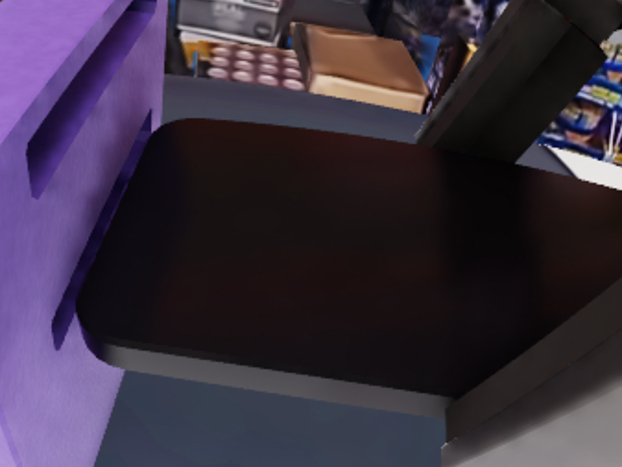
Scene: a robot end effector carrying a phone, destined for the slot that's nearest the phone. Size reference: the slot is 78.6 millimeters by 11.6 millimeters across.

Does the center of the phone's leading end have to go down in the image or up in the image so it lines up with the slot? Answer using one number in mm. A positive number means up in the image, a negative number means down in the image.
1
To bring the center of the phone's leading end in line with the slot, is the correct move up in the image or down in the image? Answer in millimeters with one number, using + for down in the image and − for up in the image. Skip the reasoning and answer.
-1
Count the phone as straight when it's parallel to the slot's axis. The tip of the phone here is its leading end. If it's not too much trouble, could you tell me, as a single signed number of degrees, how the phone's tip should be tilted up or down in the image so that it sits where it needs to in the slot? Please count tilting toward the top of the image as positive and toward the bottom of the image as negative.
+5°
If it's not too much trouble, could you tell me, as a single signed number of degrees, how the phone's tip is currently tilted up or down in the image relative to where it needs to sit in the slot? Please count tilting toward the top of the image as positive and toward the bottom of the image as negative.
-5°
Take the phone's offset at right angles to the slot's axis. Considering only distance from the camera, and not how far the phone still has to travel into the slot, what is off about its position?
It is too close to the camera
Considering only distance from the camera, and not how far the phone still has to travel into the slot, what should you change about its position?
Move it farther from the camera
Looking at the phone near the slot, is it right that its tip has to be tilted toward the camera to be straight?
Yes
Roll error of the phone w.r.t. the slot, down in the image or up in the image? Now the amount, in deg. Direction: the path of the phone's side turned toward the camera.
0 degrees
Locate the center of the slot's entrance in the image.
(110, 210)
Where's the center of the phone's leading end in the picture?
(118, 216)
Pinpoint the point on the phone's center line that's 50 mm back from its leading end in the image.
(340, 243)
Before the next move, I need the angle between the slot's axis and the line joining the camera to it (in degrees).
77 degrees
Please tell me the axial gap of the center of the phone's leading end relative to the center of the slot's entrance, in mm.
3 mm
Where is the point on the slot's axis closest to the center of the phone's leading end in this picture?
(122, 212)
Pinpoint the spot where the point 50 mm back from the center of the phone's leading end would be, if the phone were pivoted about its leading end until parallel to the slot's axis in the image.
(335, 262)
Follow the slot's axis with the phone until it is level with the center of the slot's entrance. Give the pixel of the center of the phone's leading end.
(107, 214)
